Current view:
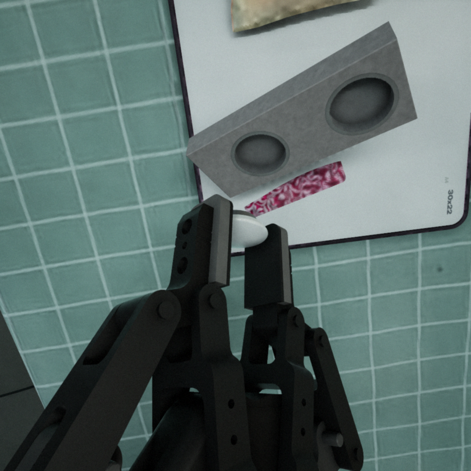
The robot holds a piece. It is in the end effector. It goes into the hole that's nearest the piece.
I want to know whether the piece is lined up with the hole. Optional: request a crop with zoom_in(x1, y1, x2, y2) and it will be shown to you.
zoom_in(130, 30, 340, 240)
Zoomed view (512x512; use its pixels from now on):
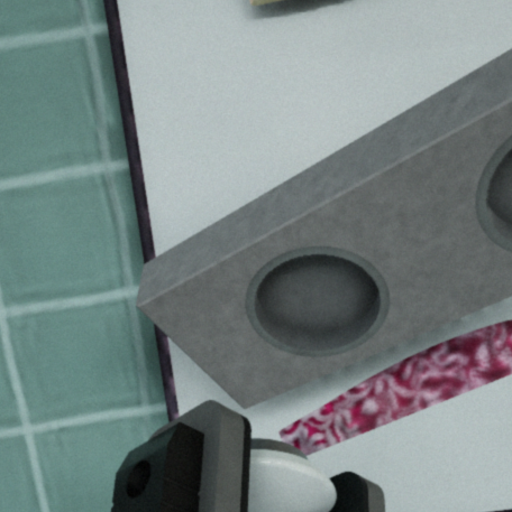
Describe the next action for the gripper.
Tilt the piece's rear end 8 degrees towards the camera, pivoting on its leading end. Shift the piece 11 mm right and 11 mm away from the camera. Then push it straight in.
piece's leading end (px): (258, 463)
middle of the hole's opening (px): (316, 305)
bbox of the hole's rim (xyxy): [254, 254, 380, 350]
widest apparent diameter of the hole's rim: 126 px
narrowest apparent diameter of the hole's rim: 96 px
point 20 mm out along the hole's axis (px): (316, 366)
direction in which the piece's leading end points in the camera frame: [0.02, -0.90, 0.43]
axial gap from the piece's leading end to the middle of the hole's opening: 56 mm
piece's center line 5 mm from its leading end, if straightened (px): (256, 485)
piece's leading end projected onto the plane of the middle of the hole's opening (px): (269, 268)
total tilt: 8 degrees
